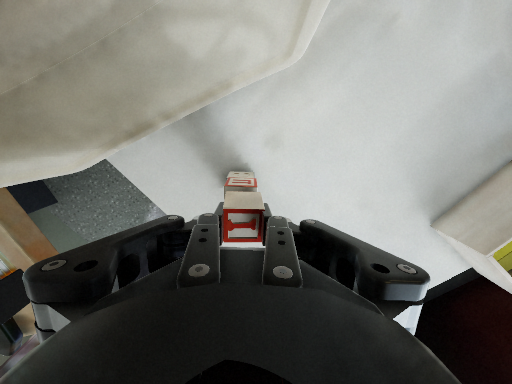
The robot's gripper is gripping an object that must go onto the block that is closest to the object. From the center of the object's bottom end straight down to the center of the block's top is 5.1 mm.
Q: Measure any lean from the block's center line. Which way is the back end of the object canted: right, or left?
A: It's canted right.
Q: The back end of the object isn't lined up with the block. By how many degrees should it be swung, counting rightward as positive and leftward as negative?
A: -3.7°
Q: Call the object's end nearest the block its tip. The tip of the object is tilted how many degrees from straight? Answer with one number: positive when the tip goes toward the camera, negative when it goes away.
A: +5.1°
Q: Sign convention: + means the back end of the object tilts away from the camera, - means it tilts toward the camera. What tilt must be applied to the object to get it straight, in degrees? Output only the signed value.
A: -5.1
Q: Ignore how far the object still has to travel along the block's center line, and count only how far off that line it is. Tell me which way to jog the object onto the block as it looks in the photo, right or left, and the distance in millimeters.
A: Left, 3 millimeters
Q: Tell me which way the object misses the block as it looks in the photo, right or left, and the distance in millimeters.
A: Right, 3 millimeters
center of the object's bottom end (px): (243, 206)
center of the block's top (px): (240, 201)
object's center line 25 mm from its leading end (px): (243, 222)
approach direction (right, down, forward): [-0.03, -0.33, 0.94]
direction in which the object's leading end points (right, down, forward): [-0.08, -0.42, 0.90]
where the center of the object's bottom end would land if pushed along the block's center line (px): (243, 204)
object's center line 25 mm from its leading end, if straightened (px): (241, 220)
